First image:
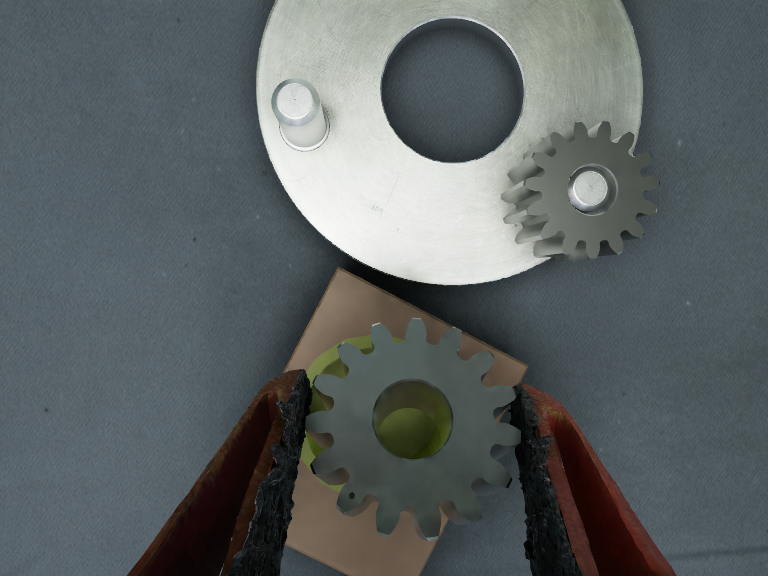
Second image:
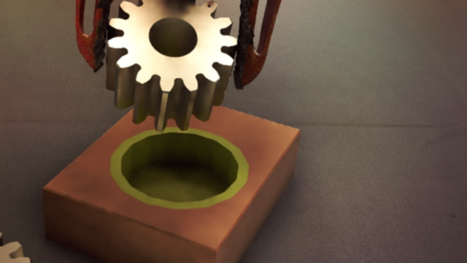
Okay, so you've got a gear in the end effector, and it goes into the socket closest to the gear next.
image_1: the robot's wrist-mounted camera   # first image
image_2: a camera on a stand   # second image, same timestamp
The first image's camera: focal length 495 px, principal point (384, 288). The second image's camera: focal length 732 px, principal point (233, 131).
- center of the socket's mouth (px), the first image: (375, 417)
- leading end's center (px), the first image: (408, 439)
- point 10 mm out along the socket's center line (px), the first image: (376, 427)
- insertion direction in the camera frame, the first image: [-0.05, -0.02, 1.00]
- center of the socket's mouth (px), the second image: (179, 164)
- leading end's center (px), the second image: (166, 80)
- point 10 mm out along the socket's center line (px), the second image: (181, 143)
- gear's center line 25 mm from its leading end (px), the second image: (173, 37)
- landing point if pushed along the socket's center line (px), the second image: (162, 174)
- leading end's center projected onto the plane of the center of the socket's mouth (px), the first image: (396, 398)
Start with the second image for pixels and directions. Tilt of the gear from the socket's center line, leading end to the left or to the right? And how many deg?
left, 4°
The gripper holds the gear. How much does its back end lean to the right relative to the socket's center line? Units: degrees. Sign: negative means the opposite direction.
4
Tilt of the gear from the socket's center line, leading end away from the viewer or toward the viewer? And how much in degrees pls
away, 27°
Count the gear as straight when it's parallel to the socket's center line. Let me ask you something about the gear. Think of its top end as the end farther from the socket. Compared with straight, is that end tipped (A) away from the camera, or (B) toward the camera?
B
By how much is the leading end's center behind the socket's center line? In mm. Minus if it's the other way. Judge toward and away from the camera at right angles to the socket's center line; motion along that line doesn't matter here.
-6.5
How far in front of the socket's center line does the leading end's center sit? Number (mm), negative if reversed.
6.5
